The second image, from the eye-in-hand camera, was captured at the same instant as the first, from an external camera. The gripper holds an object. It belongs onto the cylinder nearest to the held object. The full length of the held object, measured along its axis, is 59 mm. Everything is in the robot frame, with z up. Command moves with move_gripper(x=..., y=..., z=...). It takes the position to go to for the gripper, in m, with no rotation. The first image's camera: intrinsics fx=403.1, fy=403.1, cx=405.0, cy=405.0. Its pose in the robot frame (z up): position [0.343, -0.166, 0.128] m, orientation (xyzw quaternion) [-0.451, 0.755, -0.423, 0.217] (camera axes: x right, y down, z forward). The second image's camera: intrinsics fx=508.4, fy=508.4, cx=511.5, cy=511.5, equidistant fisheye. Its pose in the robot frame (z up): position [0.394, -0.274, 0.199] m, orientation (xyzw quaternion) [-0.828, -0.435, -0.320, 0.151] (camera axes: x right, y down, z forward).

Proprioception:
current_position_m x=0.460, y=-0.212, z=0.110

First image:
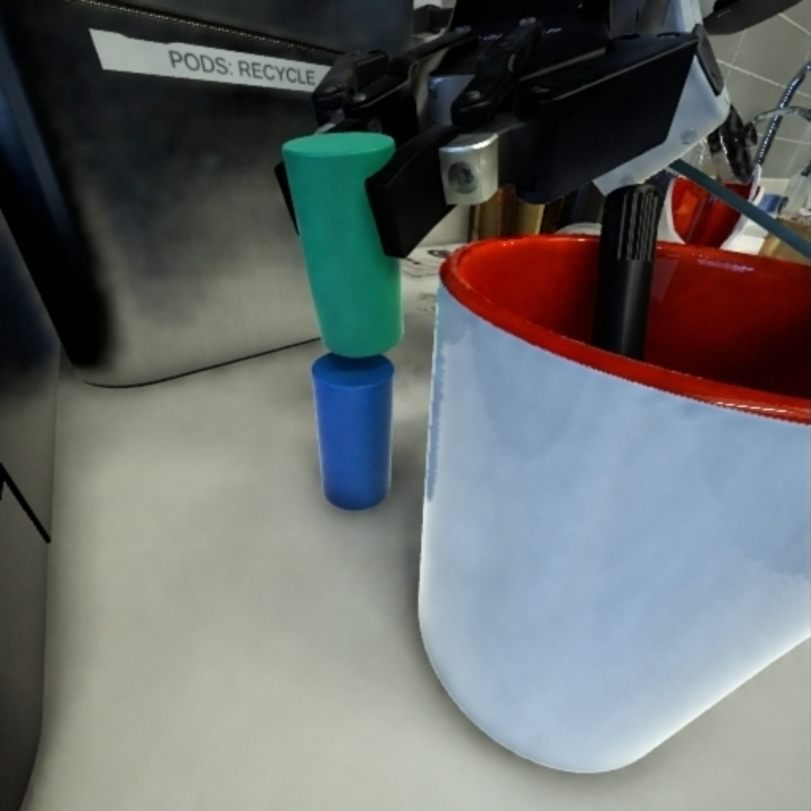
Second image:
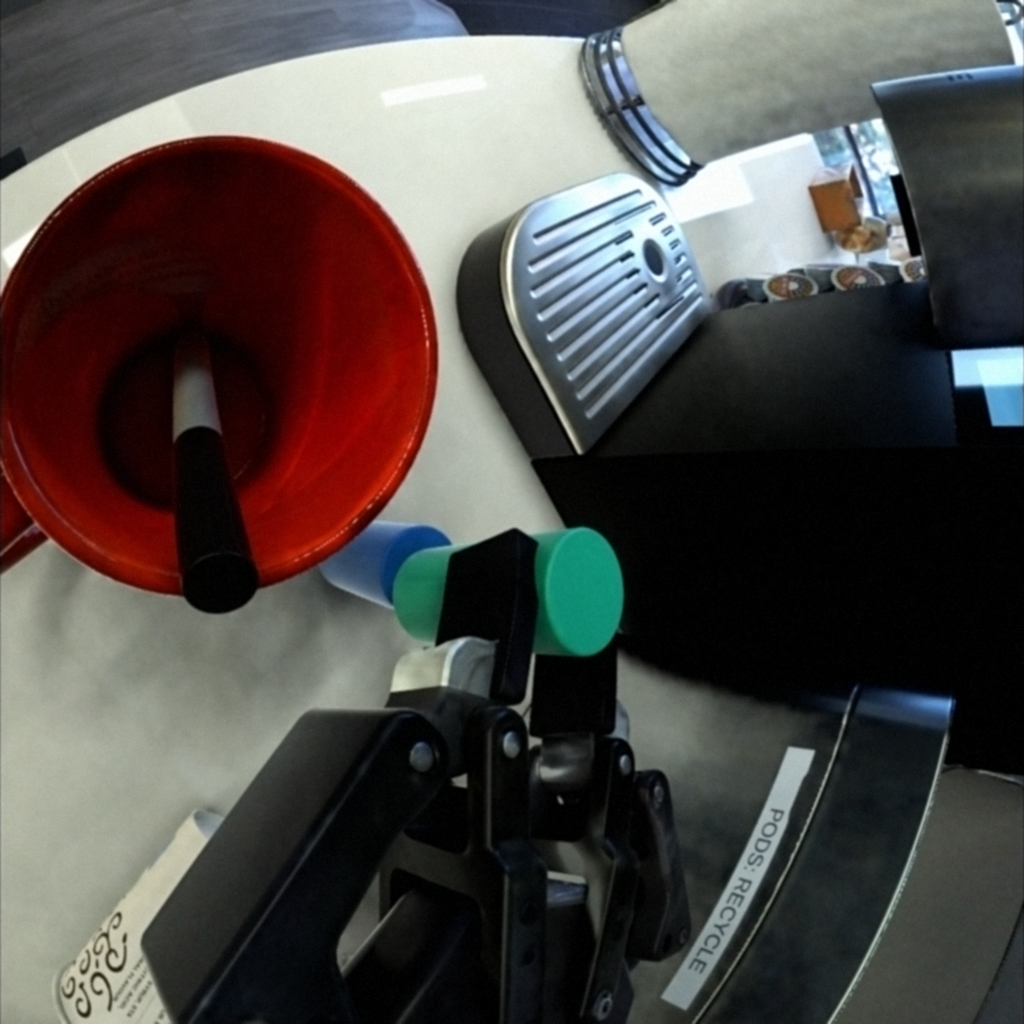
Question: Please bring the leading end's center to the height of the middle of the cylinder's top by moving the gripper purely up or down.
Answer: move_gripper(x=0.460, y=-0.212, z=0.100)
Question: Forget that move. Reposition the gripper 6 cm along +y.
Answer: move_gripper(x=0.460, y=-0.152, z=0.110)
